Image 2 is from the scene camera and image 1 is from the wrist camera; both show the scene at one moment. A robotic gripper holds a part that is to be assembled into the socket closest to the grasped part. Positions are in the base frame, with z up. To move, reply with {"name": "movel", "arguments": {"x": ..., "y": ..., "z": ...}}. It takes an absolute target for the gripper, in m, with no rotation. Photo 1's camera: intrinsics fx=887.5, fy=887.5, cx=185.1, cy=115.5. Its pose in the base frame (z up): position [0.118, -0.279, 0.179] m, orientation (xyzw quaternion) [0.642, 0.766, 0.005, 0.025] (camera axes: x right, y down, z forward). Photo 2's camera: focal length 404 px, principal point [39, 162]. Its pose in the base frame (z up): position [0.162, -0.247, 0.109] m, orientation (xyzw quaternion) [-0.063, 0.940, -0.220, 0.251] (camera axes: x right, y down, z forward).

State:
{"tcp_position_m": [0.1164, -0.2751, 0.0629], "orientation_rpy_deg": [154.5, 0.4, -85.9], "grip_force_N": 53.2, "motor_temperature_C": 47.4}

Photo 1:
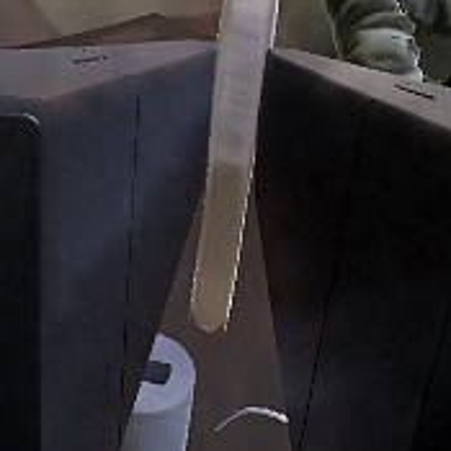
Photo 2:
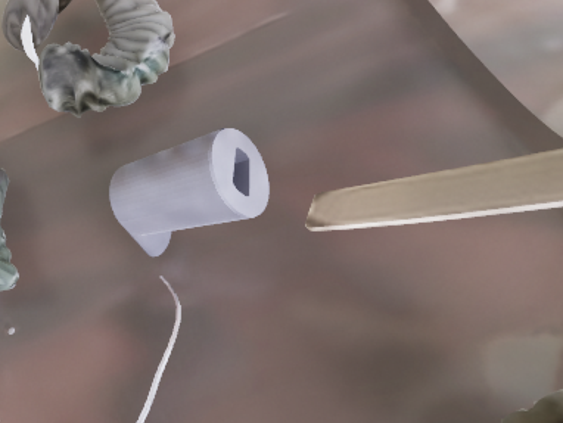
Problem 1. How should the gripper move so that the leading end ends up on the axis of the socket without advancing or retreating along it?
{"name": "movel", "arguments": {"x": 0.1177, "y": -0.2845, "z": 0.0642}}

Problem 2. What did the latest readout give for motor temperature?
47.4 C
